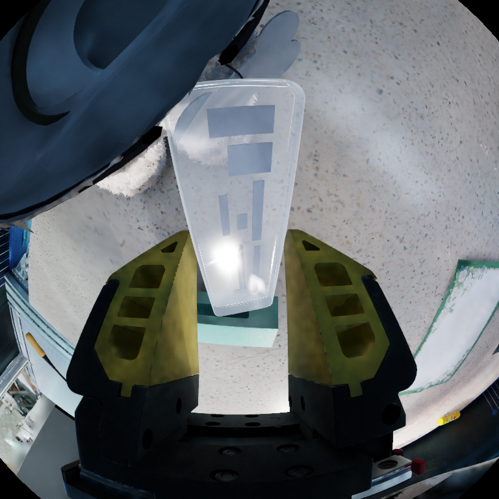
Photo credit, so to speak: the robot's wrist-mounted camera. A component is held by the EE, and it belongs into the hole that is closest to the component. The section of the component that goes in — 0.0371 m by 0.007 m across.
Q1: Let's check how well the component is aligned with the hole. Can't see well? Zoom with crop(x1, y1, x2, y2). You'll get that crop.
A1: crop(100, 60, 400, 360)
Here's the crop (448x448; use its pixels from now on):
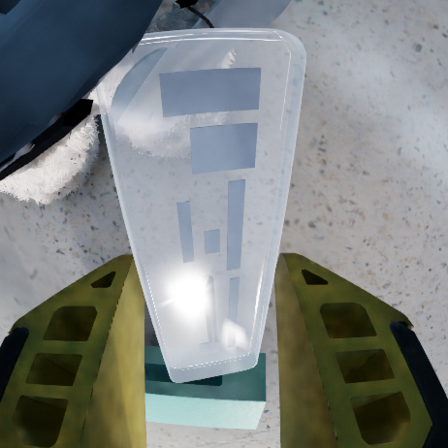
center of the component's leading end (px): [213, 370]
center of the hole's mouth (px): [180, 374]
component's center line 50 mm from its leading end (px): [209, 301]
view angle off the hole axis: 25.4°
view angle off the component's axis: 24.8°
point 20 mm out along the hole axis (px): [175, 353]
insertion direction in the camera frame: [-0.01, 0.65, 0.76]
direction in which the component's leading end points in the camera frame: [0.00, 0.64, 0.77]
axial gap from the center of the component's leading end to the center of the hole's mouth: 8.1 mm
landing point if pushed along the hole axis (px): [213, 378]
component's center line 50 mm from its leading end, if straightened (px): [211, 299]

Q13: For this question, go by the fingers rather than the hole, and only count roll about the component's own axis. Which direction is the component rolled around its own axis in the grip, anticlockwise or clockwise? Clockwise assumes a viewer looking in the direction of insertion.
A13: anticlockwise

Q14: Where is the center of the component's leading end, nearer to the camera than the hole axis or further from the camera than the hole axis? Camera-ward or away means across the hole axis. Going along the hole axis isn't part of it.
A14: nearer

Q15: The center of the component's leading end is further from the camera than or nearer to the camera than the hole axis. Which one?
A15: nearer

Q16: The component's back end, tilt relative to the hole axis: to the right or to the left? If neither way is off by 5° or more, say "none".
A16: none

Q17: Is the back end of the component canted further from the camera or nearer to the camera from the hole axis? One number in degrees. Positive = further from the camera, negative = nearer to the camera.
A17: -0.5

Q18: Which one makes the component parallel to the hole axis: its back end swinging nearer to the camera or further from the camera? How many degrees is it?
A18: further, 0.5°

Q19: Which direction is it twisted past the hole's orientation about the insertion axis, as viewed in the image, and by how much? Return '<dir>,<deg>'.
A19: counterclockwise,16.1

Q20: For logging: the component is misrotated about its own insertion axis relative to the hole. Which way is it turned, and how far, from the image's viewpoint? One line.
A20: counterclockwise 16.1 degrees
